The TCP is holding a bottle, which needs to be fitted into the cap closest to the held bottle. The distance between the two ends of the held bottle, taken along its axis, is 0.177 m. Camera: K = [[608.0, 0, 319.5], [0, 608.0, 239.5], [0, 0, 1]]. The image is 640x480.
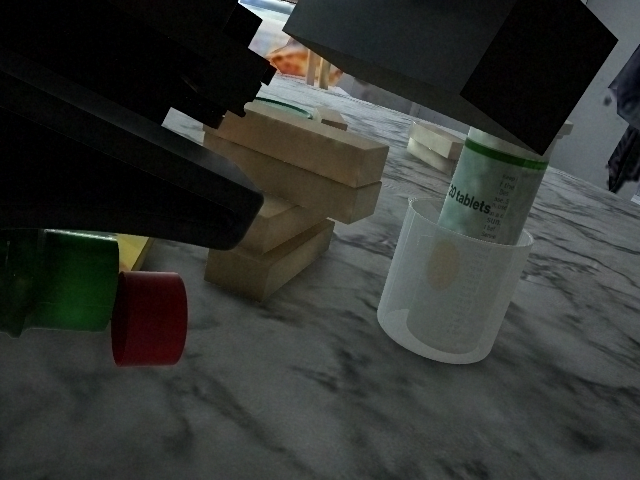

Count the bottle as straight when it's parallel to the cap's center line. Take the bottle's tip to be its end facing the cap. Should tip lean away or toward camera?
toward
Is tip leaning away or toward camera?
away
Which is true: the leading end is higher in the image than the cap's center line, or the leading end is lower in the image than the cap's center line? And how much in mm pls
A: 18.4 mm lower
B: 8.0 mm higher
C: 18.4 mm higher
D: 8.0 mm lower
B
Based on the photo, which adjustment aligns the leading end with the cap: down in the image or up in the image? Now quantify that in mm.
down, 8.0 mm
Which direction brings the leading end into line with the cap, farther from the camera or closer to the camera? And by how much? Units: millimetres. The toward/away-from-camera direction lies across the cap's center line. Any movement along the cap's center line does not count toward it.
farther, 5.3 mm
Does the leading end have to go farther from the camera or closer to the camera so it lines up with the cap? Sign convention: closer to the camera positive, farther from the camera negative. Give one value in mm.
-5.3
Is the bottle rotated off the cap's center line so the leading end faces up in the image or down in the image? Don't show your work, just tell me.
down
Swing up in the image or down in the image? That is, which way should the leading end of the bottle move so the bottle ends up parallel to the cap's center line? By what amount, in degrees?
up, 4.7 degrees
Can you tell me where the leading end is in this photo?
(106, 284)
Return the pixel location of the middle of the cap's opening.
(119, 318)
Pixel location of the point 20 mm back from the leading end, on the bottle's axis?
(12, 275)
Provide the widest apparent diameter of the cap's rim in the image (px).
93 px
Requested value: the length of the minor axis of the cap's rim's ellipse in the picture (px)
17 px
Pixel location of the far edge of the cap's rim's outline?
(111, 317)
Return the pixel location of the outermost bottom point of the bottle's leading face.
(100, 332)
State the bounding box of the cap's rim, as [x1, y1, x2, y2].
[111, 272, 128, 365]
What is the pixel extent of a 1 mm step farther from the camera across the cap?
0.7
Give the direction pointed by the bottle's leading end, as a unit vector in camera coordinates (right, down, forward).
[0.86, 0.14, 0.50]
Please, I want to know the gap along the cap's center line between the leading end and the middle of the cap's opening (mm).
4.1 mm
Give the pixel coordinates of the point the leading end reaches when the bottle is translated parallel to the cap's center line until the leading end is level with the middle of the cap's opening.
(124, 285)
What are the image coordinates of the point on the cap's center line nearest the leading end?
(101, 318)
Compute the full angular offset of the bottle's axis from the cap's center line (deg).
5.5 degrees
